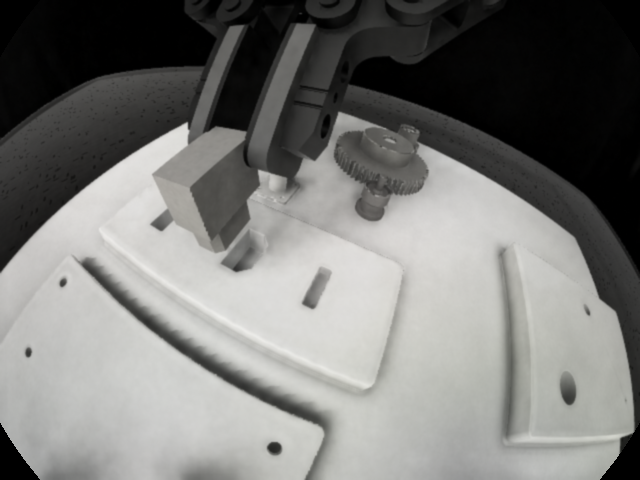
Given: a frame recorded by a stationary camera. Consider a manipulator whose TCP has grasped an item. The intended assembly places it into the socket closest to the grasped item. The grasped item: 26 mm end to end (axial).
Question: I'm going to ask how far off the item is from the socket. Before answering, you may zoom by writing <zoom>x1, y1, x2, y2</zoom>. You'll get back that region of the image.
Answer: <zoom>100, 120, 350, 370</zoom>
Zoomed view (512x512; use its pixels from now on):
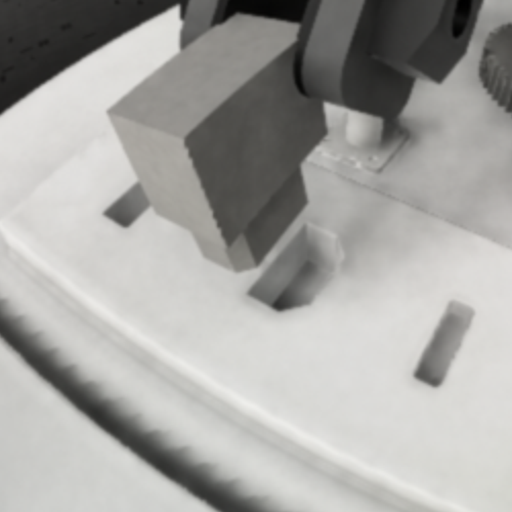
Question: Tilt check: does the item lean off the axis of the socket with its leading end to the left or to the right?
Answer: Right
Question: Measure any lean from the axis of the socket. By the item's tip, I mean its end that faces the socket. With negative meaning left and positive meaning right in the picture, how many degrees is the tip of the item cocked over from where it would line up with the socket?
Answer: 9°
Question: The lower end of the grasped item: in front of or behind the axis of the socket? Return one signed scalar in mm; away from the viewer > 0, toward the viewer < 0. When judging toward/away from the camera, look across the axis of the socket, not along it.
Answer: -4.9
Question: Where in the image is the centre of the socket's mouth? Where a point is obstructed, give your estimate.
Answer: (301, 267)
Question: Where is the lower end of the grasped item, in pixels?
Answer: (260, 224)
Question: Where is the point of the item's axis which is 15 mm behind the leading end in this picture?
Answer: (233, 141)
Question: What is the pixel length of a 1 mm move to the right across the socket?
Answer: 5.8
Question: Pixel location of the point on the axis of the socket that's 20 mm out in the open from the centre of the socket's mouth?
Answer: (299, 179)
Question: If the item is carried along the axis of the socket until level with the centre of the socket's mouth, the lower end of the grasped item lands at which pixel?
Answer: (269, 294)
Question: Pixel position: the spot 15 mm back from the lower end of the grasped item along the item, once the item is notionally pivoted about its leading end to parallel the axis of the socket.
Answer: (252, 137)
